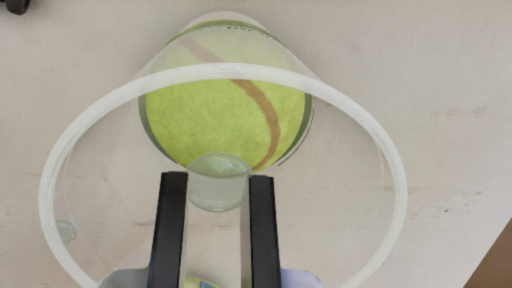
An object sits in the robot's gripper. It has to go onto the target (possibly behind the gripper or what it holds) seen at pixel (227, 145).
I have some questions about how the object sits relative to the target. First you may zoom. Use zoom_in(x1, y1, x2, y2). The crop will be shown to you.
zoom_in(110, 60, 270, 220)
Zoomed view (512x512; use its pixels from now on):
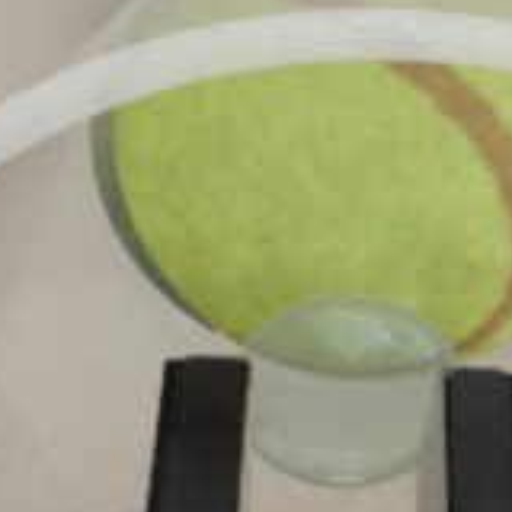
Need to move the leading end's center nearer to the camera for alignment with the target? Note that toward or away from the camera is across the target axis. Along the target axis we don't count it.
no
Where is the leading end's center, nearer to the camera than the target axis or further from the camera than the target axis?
nearer
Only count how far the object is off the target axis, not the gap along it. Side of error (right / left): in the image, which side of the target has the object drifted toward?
Left
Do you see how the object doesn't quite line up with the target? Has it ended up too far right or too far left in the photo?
It's ended up too far left.
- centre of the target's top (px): (376, 275)
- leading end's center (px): (347, 373)
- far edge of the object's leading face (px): (349, 454)
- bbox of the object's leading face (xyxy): [237, 285, 455, 454]
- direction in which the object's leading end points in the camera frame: [-0.08, -0.57, 0.82]
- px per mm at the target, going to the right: 9.2
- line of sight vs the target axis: 35 deg
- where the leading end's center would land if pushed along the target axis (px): (347, 239)
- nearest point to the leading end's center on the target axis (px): (381, 411)
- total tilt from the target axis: 1 deg
